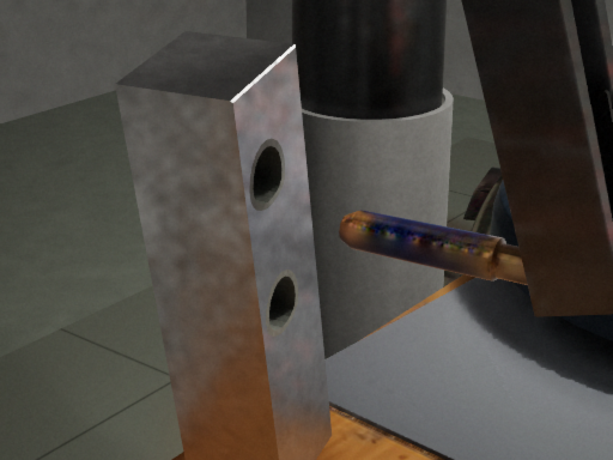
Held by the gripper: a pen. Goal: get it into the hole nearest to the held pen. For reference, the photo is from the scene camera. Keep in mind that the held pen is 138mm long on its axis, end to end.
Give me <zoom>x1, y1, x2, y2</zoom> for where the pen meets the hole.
<zoom>180, 100, 510, 430</zoom>
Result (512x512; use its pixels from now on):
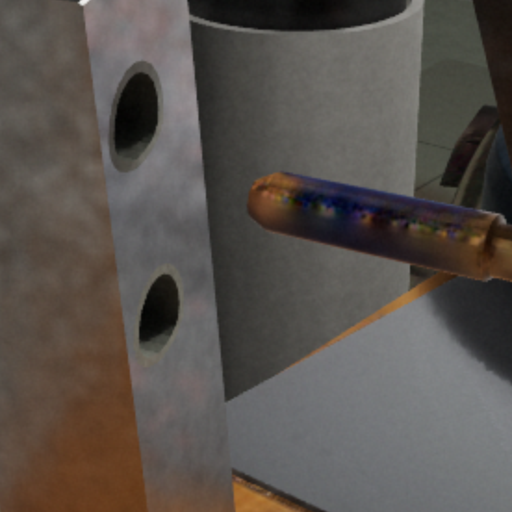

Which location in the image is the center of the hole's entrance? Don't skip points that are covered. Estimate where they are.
(136, 119)

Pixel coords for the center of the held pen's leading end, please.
(256, 198)

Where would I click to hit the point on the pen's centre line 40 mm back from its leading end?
(459, 243)

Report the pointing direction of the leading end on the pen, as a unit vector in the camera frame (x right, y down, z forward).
[-0.87, -0.20, 0.45]

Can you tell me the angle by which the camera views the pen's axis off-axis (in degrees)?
65°

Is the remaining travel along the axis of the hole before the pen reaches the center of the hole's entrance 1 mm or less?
no

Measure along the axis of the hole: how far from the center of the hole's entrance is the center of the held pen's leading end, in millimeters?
24.3 mm

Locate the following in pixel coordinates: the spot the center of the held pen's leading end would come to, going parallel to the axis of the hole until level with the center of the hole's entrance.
(140, 176)

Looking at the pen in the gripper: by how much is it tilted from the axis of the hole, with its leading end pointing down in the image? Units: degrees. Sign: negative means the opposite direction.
-2

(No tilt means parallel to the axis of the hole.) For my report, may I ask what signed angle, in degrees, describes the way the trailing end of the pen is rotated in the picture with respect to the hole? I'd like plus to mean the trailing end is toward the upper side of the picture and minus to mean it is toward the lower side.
-2°

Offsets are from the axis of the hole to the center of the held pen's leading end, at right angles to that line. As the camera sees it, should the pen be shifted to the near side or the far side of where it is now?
the near side

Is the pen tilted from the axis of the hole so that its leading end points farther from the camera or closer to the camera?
farther

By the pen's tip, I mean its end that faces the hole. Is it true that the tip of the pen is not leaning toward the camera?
Yes
